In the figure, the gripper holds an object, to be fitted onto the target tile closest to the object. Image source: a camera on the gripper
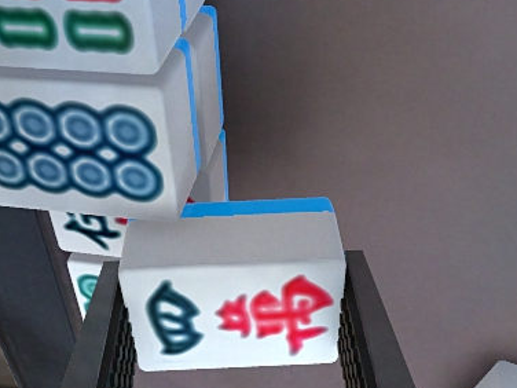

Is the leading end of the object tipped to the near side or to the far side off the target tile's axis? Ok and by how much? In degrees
far side, 6°
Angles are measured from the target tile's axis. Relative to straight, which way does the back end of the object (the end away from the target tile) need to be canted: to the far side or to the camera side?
Far side
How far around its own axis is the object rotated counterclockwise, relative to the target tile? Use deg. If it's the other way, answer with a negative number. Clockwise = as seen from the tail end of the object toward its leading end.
1
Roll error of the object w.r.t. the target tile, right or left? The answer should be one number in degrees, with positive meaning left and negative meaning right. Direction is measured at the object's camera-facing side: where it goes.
1
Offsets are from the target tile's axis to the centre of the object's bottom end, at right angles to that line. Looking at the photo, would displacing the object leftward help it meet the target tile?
Yes
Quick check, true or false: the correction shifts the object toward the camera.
False
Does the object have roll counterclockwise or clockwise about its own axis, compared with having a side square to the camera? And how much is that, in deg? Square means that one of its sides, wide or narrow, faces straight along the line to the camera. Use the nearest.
counterclockwise, 2°
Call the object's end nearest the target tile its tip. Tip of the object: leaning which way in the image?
Left
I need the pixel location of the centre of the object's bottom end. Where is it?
(233, 250)
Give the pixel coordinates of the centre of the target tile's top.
(127, 216)
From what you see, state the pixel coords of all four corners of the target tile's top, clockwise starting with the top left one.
(30, 156), (208, 173), (216, 270), (58, 251)
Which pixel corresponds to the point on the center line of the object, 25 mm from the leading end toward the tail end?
(235, 320)
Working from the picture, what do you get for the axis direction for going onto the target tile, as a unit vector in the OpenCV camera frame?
[0.19, -0.64, 0.74]
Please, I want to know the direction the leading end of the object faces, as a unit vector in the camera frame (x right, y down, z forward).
[-0.02, -0.63, 0.77]
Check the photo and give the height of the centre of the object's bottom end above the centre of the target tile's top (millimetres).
12 mm
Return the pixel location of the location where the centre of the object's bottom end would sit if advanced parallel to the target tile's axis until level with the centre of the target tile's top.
(241, 223)
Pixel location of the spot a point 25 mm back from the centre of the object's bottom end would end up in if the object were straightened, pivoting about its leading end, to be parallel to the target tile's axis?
(212, 320)
